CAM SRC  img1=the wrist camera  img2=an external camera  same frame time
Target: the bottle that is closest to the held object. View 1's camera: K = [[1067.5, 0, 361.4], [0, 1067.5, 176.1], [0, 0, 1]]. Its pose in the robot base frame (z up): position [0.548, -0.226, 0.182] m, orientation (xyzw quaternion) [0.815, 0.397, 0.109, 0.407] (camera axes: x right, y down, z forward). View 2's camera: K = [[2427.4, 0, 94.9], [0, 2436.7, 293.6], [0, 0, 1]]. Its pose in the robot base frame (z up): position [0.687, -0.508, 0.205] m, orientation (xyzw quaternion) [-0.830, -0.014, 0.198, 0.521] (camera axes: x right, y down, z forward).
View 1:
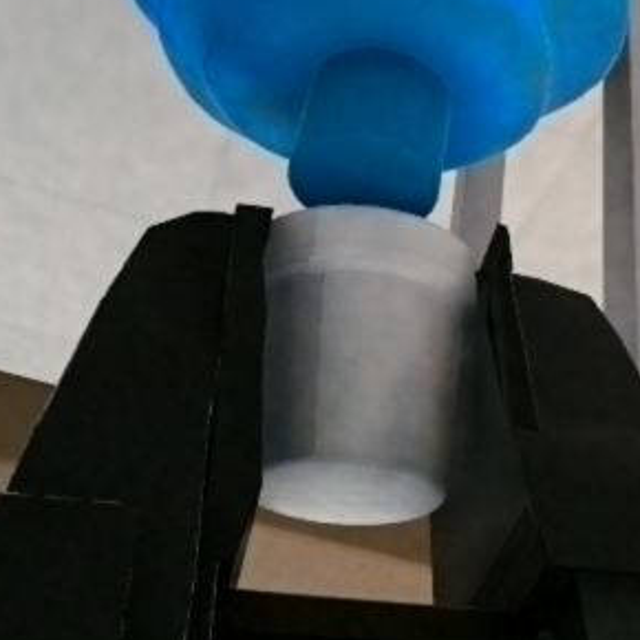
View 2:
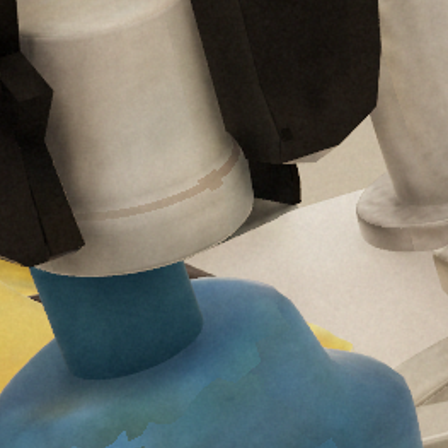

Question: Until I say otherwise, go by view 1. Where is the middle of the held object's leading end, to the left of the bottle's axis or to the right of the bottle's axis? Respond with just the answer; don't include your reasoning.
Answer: Right
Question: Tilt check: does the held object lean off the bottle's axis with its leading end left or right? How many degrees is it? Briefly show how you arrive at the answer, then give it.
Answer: Leading end at [357, 266]
20 mm back along its center line: [345, 454]
If it were straight, that would be at [325, 442]
The difference has a component of 22.1 px right
At about 10.8 px/mm, that's 22.1 / 10.8 = 2.0 mm
Its rear end leans asin(2.0 / 20) = 6° that way, so its leading end points left
Answer: Left, 6°
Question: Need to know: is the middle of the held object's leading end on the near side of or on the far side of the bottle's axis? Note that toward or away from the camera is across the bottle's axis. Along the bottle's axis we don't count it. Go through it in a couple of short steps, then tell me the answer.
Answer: View 1: leading end at [357, 266], bottle at [362, 188]
View 2: leading end at [131, 221], bottle at [97, 239]
Let g be the gap along the axis, d the offset away from view 1's camera, and s the offset to the right in view 1
s ≈ 1.0 mm
In view 1 it looks 8.1 mm out along the axis: 0.77 g + 0.64 d = 8.1
In view 2 it looks 0.6 mm out along the axis: 0.93 g - 0.34 d + 0.12 s = 0.6
Solving: g = 3.6 mm, d = 8.4 mm
Answer: Far side
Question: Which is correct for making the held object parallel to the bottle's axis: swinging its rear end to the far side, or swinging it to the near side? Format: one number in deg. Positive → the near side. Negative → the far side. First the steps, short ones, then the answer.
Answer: Leading end at [357, 266]
20 mm back along its center line: [345, 454]
If it were straight, that would be at [325, 442]
The difference has a component of 10.1 px to the far side
At about 4.87 px/mm, that's 10.1 / 4.87 = 2.1 mm
Its rear end leans asin(2.1 / 20) = 6° that way, so its leading end points to the near side
Answer: 6
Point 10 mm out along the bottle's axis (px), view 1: [346, 268]
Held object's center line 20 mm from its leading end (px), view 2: [95, 35]
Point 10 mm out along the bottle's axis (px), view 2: [66, 153]
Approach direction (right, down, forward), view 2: [0.32, 0.87, 0.38]
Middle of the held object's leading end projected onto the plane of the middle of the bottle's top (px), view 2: [142, 252]
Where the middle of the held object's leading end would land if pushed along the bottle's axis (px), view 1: [362, 240]
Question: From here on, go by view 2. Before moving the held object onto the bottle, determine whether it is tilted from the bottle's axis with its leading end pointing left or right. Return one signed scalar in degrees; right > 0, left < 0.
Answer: -8
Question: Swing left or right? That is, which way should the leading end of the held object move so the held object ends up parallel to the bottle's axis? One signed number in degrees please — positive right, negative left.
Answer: 8
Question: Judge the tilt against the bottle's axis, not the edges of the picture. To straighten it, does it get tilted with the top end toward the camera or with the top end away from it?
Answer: Top away
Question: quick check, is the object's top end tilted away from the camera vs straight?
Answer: no
